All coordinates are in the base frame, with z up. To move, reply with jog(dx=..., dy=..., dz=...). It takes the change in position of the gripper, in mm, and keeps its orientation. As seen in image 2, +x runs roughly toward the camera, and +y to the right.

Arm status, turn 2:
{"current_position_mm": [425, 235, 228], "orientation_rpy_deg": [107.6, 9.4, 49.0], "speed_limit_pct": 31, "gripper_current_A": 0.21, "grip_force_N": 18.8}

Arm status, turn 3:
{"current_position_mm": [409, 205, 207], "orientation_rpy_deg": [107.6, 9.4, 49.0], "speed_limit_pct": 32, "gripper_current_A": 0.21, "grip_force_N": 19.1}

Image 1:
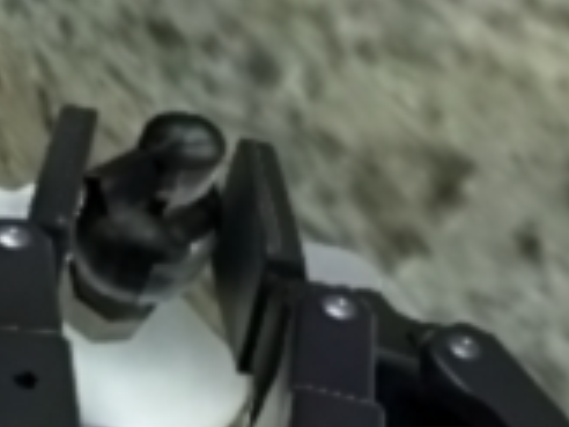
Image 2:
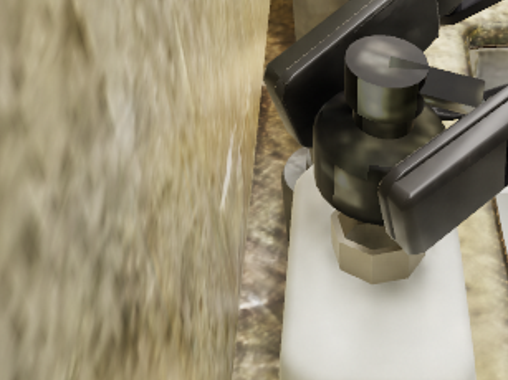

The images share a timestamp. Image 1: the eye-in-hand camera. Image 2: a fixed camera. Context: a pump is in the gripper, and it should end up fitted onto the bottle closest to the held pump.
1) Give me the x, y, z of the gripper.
[409, 205, 207]

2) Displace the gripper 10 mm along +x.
jog(dx=10, dy=0, dz=0)

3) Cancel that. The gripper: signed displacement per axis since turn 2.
[-16, -30, -21]

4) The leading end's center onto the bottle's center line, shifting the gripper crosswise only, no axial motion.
jog(dx=0, dy=0, dz=0)

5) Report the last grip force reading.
19.1 N
